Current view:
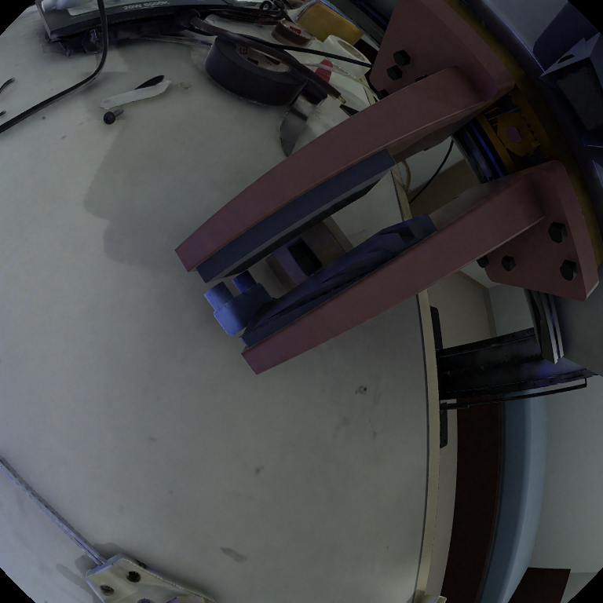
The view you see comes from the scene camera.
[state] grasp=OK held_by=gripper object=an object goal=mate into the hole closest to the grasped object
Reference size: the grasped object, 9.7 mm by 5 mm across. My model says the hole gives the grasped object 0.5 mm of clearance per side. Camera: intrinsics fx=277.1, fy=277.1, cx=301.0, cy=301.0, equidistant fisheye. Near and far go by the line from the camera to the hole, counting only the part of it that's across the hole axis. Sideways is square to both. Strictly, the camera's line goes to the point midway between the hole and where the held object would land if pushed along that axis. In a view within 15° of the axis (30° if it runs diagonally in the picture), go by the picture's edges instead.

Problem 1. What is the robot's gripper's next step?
Tilt the object's rear end 7° to the far side, pivoting on its leading end. Move the object 8 mm to the near side. Then push it straight in.
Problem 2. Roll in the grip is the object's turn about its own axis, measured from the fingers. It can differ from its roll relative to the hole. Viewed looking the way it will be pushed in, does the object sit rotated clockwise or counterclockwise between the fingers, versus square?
counterclockwise
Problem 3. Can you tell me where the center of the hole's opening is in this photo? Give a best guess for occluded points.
(304, 257)
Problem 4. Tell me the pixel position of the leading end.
(256, 288)
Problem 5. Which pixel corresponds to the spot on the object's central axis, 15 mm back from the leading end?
(229, 307)
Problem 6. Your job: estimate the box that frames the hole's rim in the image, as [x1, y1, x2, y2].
[286, 236, 323, 277]
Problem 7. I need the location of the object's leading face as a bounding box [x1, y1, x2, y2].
[240, 269, 274, 308]
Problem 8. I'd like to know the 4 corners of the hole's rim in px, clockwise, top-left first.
(286, 248), (301, 236), (323, 266), (307, 277)
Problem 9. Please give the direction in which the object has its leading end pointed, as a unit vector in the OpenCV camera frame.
[0.20, -0.28, 0.94]
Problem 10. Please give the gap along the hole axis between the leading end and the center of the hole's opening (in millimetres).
18 mm
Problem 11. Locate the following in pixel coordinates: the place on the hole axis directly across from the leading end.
(281, 271)
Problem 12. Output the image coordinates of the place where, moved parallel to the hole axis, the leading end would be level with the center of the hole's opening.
(283, 271)
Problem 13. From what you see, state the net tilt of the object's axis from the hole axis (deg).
7°
